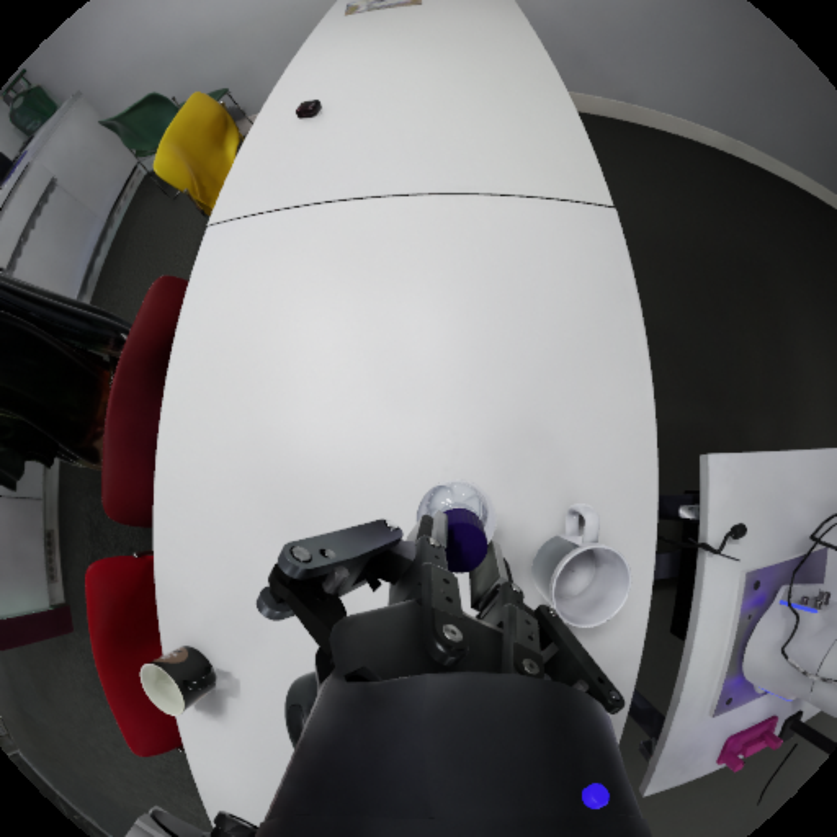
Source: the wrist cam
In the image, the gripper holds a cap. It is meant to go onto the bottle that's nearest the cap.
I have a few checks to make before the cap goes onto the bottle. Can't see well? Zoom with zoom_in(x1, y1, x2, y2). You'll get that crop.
zoom_in(360, 440, 530, 610)
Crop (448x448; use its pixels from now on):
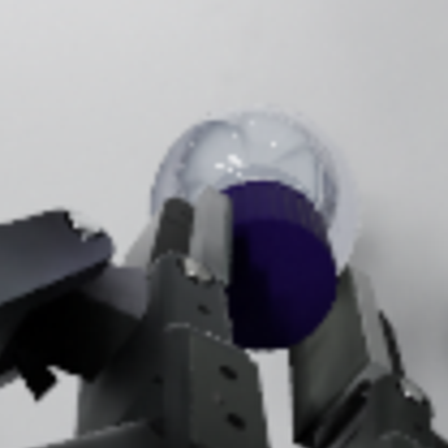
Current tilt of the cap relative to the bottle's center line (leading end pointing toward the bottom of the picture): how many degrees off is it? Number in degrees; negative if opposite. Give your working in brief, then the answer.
Leading end at (257, 241)
20 mm back along its center line: (262, 278)
If it were straight, that would be at (259, 255)
The difference has a component of 23.7 px toward the bottom of the picture
At about 4.93 px/mm, that's 23.7 / 4.93 = 4.8 mm
Its back end leans asin(4.8 / 20) = 14° that way, so its leading end points toward the top of the picture
=> -14
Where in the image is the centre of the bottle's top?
(257, 225)
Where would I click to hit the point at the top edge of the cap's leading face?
(258, 176)
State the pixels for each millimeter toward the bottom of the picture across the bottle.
3.9
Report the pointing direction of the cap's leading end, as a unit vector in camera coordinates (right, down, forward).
[0.05, -0.07, 1.00]
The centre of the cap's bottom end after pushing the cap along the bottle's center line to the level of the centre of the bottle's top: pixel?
(255, 224)
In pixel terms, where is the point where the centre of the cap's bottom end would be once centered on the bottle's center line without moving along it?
(259, 243)
